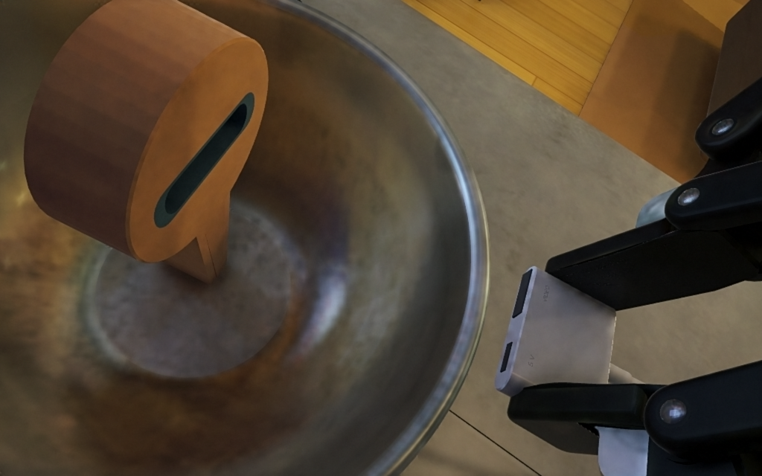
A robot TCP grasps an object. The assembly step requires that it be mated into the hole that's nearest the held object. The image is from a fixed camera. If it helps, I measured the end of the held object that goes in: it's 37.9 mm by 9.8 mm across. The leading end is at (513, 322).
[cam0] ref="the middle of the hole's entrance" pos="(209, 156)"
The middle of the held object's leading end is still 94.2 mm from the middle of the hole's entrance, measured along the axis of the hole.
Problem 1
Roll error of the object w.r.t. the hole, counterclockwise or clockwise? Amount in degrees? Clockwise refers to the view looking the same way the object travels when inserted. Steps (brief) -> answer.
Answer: Across its leading end, its midline runs from (496, 388) to (527, 266)
Matched to the hole, that would run from (495, 389) to (528, 265)
So it's rolled about 1° clockwise
Final answer: clockwise, 1 degree
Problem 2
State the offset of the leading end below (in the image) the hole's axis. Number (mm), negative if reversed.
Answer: 3.1
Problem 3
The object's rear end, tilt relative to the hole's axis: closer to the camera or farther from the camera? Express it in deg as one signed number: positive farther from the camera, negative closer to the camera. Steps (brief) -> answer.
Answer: If it were straight, the object would be seen about 110° from end-on
It's seen about 109° from end-on
Its rear end leans 110 - 109 = 1° closer to the camera, so its leading end points farther from the camera
Final answer: -1
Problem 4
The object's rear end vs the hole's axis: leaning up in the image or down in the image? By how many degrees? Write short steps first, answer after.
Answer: Leading end at (513, 322)
30 mm back along its center line: (613, 372)
If it were straight, that would be at (612, 372)
The difference has a component of 1.0 px up in the image
At about 3.74 px/mm, that's 1.0 / 3.74 = 0.3 mm
Its rear end leans asin(0.3 / 30) = 1° that way, so its leading end points down in the image
Final answer: up, 1 degree
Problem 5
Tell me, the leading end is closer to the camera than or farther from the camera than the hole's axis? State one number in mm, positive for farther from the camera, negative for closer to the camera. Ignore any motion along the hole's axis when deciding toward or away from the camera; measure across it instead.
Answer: -8.1
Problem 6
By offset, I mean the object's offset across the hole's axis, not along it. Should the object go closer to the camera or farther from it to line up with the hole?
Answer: Farther
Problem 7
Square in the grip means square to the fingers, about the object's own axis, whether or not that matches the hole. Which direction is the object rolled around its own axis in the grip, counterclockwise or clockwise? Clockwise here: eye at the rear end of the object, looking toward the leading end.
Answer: clockwise
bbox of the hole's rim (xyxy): [165, 104, 246, 214]
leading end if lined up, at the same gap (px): (509, 307)
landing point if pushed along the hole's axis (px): (193, 161)
